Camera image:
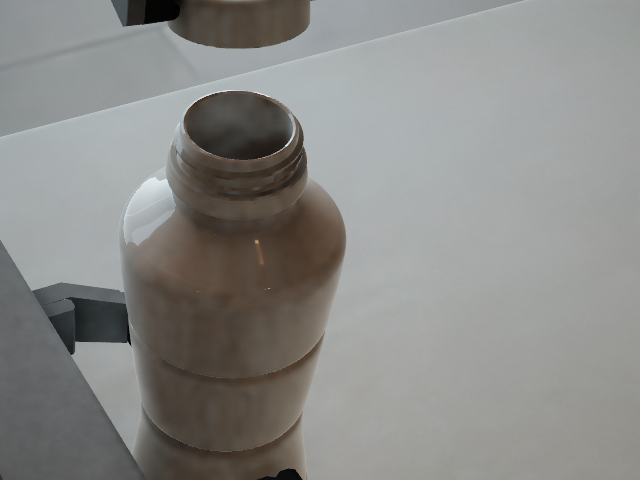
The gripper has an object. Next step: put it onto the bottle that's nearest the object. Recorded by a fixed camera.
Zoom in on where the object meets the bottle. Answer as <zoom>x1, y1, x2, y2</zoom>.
<zoom>90, 0, 360, 270</zoom>
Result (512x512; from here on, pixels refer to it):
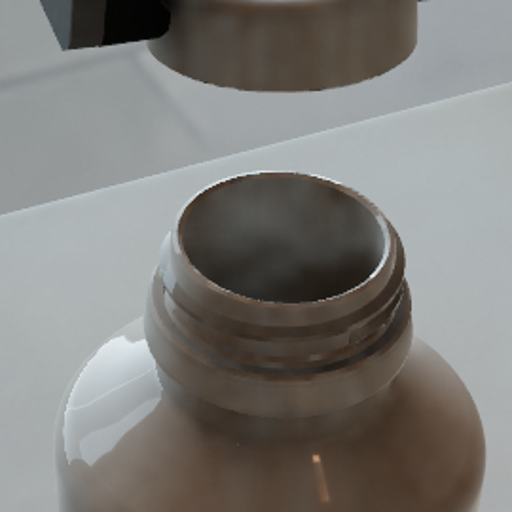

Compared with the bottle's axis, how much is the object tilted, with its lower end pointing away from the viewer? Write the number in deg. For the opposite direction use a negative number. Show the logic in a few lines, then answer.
If it were straight, the object would be seen about 55° from end-on
It's seen about 67° from end-on
Its upper end leans 67 - 55 = 12° away from the viewer, so its lower end points toward the viewer
Answer: -12

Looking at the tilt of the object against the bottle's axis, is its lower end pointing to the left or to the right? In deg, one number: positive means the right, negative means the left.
+3

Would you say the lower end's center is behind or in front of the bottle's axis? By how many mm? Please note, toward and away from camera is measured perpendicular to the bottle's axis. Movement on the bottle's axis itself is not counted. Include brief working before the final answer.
Lower end at x=281, y=39, bottle at x=283, y=236
Gap along the axis ≈ 30.5 mm
Pushed straight on, it lands at x=271, y=209
Its miss has a component of 25.8 px away from the viewer
Scale that way ≈ 4.17 px/mm
Offset = 25.8 / 4.17 = 6.2 mm
Answer: behind, 6.2 mm
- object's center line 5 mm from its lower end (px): x=281, y=6
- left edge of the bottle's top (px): x=169, y=229
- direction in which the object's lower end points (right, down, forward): [-0.02, 0.87, 0.50]
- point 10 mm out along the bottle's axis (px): x=287, y=181
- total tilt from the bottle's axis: 12 deg
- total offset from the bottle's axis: 6.5 mm
